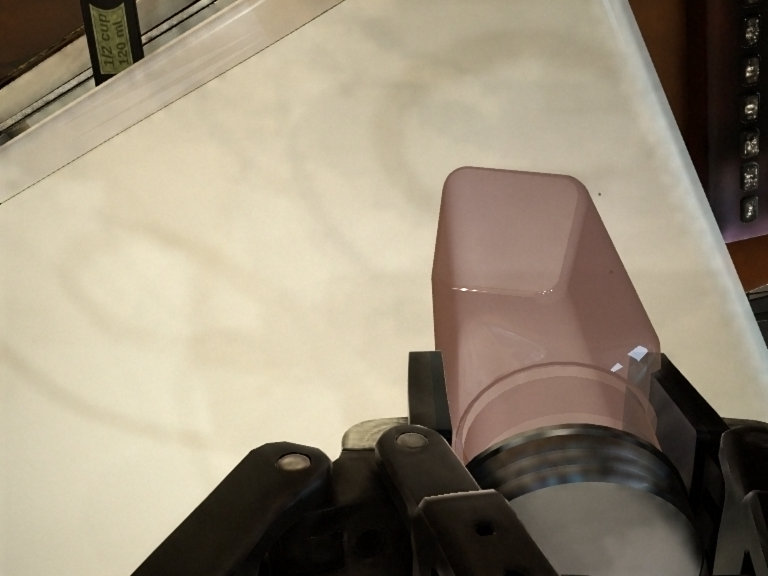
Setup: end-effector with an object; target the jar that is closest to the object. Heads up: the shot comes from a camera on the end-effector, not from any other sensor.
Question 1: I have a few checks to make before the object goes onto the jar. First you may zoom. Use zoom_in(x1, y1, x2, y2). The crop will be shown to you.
zoom_in(370, 186, 760, 576)
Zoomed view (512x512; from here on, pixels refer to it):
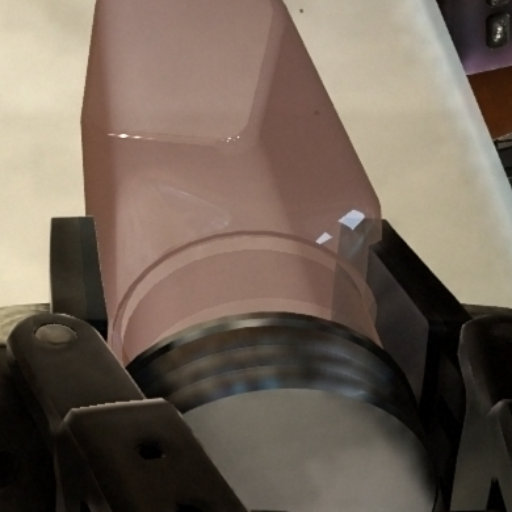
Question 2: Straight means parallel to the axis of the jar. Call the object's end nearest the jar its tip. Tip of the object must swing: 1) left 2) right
2
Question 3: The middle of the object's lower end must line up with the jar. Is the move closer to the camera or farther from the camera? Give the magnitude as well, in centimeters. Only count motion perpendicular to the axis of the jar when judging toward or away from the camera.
closer, 0.05 cm
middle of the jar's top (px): (259, 401)
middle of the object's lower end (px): (251, 434)
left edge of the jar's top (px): (128, 417)
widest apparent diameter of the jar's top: 266 px
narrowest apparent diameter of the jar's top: 190 px
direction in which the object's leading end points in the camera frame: [0.03, -0.51, 0.86]
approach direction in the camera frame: [0.07, -0.51, 0.86]
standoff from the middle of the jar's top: 0.55 cm
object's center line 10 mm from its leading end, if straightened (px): (261, 493)
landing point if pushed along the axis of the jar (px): (246, 405)
